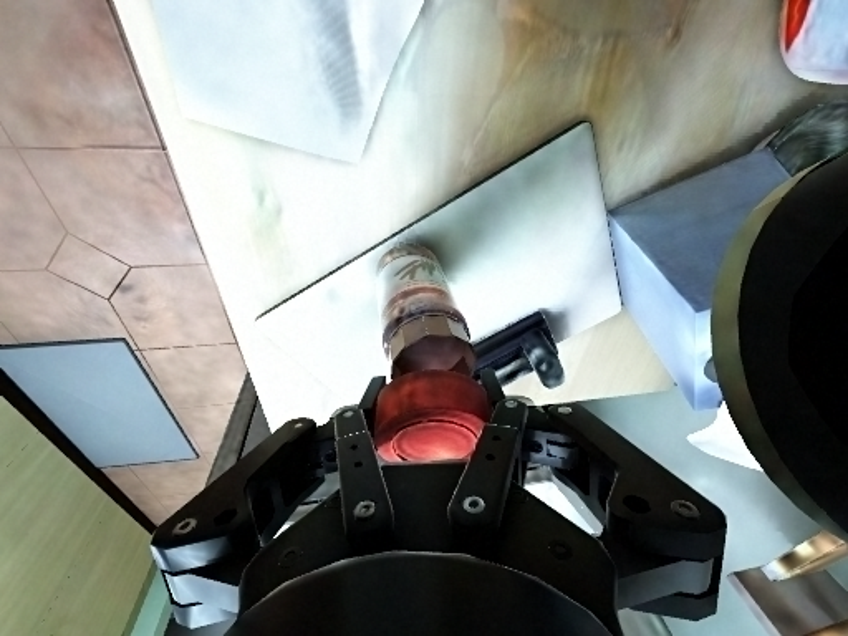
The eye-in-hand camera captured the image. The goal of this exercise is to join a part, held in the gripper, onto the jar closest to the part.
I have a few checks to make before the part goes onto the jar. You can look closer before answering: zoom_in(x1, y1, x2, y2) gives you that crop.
zoom_in(340, 250, 540, 450)
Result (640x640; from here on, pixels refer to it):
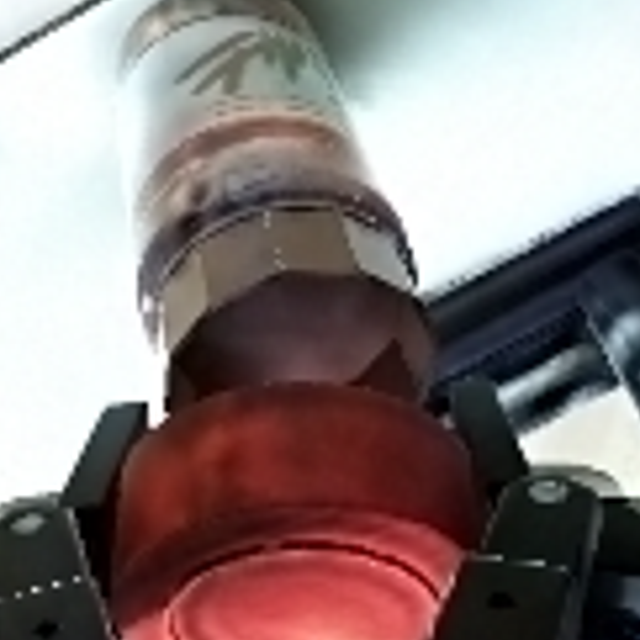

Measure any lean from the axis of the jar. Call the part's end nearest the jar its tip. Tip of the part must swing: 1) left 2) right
1

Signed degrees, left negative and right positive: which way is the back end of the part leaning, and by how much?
-10°

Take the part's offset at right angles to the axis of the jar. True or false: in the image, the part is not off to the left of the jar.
False

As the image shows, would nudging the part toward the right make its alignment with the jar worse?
No

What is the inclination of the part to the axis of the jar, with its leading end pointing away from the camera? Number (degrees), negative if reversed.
-1
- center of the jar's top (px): (303, 378)
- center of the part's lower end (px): (297, 501)
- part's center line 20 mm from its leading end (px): (302, 622)
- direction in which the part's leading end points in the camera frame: [-0.01, -0.63, 0.78]
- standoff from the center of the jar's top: 23.6 mm
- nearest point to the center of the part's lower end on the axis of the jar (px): (333, 485)
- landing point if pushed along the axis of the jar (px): (271, 392)
